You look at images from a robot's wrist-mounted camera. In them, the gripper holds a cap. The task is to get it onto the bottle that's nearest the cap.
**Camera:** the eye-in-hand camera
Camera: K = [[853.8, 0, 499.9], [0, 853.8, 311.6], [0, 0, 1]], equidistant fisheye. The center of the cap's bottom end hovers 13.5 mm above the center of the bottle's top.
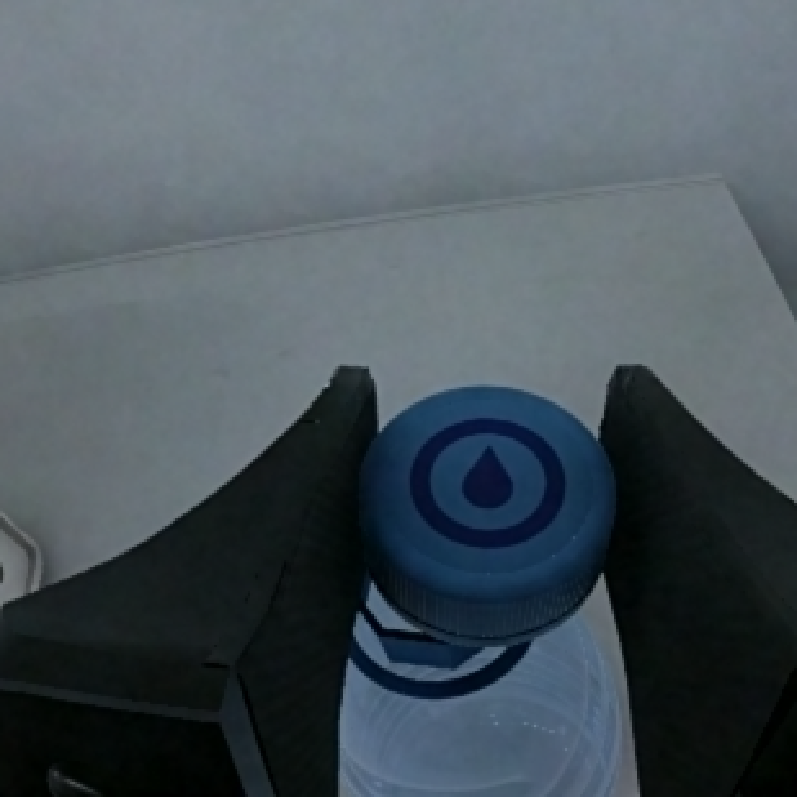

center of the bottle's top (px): x=426, y=565
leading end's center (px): x=484, y=536
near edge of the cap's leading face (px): x=512, y=646
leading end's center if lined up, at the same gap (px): x=412, y=518
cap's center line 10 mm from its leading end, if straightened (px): x=477, y=495
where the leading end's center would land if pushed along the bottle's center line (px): x=492, y=583

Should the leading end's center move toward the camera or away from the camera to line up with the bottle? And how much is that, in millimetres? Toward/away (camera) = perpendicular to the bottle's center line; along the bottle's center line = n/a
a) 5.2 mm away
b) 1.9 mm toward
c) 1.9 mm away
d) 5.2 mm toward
a

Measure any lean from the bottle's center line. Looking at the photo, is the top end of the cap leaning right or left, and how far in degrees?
Right, 6°

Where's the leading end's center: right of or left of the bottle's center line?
right

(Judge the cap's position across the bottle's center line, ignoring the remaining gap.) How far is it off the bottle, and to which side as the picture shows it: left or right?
8.6 mm to the right

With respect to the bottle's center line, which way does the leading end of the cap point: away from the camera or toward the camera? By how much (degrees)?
2 degrees away
